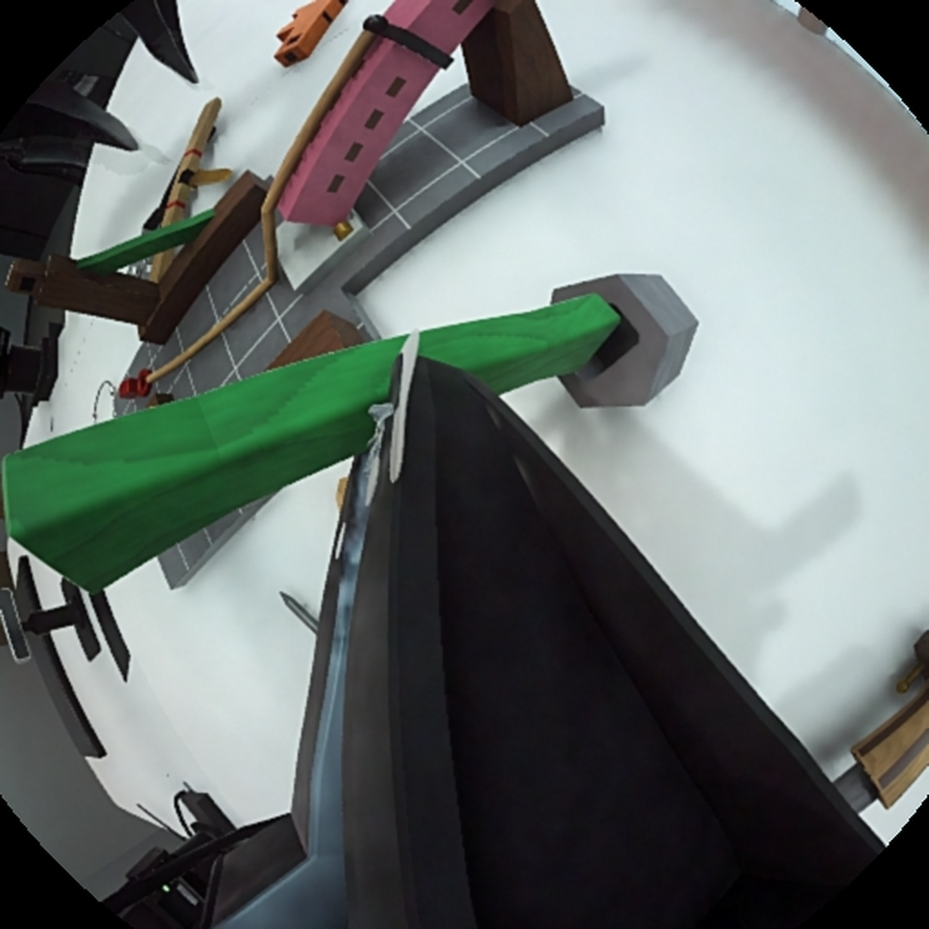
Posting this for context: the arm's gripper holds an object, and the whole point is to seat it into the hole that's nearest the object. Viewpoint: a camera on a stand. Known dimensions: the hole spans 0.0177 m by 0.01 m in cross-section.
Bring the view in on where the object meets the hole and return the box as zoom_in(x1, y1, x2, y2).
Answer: zoom_in(450, 200, 680, 430)
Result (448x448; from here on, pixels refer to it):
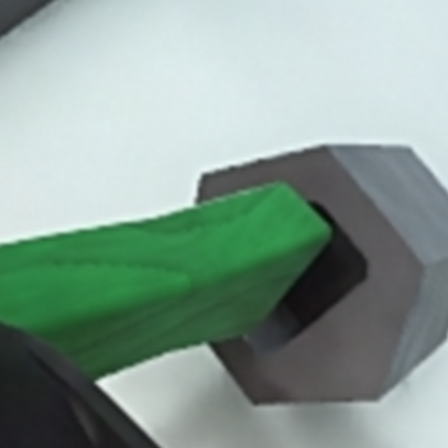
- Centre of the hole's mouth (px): (288, 282)
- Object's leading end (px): (266, 259)
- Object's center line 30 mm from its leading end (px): (70, 311)
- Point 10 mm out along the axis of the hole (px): (245, 298)
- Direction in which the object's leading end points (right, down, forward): [0.70, -0.37, 0.61]
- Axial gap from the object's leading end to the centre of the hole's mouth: 5.1 mm
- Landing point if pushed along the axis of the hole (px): (287, 253)
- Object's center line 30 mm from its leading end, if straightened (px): (77, 318)
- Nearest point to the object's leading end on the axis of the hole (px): (268, 290)
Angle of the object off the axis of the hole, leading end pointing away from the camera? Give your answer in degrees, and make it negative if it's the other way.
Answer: -1
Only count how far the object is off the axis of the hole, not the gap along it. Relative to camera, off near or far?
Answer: Near
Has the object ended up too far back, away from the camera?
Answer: No
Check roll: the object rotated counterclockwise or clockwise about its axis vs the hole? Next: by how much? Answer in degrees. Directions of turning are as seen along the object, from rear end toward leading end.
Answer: Counterclockwise, 7°
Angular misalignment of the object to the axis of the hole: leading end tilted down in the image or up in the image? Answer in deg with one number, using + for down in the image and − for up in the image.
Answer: 1
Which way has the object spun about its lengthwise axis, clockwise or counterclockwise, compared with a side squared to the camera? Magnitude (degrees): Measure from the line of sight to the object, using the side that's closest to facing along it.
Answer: Counterclockwise, 34°
